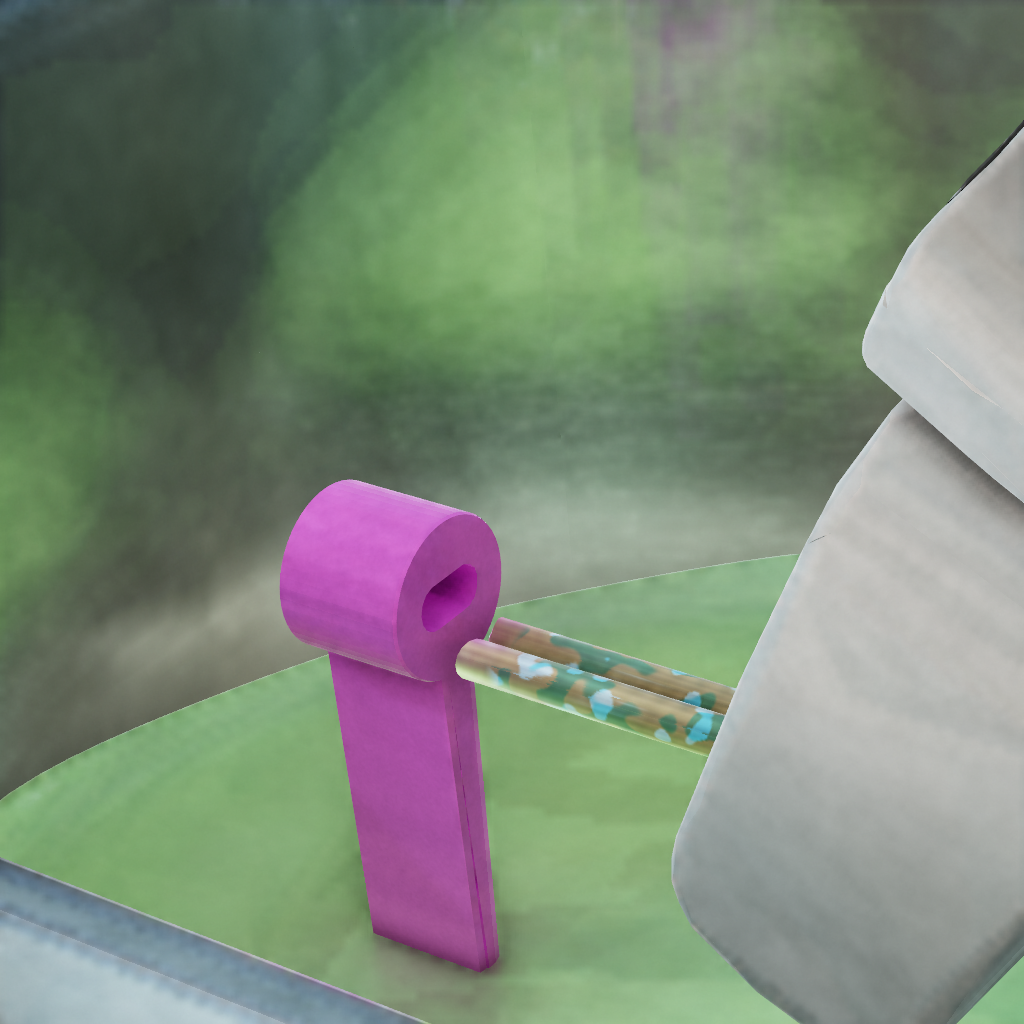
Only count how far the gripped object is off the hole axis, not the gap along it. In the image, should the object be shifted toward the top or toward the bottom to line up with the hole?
Toward the top
